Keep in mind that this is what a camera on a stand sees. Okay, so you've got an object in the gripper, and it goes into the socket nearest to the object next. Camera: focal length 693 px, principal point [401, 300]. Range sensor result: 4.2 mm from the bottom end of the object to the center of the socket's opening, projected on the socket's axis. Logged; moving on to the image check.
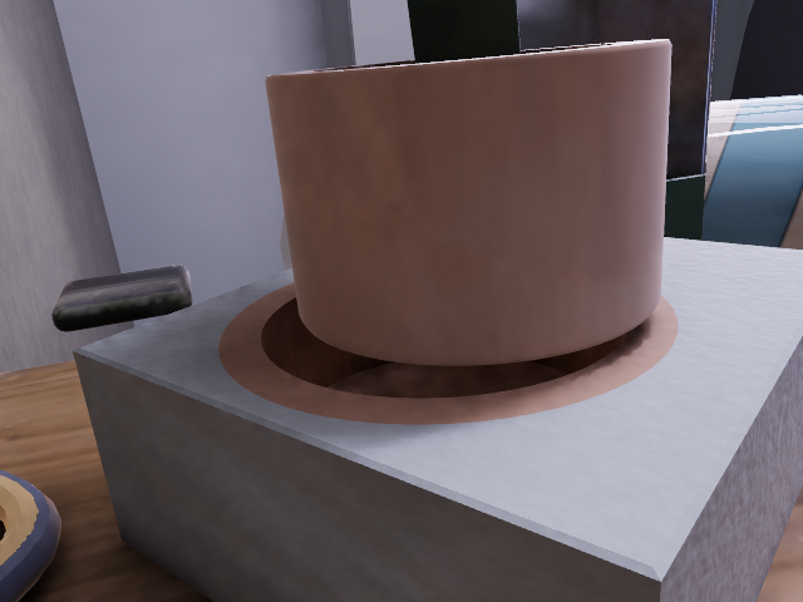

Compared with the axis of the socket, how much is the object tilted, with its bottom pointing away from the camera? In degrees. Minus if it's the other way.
0
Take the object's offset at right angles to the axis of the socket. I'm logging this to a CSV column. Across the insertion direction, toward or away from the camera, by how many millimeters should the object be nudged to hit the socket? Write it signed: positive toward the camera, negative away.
1.7
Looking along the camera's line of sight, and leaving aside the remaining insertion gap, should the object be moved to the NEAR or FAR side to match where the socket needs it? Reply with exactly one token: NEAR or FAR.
NEAR
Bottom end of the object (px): [474, 291]
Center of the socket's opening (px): [442, 313]
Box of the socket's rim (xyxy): [260, 260, 631, 398]
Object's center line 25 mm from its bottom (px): [468, 181]
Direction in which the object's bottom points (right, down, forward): [0.09, 0.94, 0.33]
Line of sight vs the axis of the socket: 69°
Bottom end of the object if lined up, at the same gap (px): [441, 295]
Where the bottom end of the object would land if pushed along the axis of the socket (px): [475, 308]
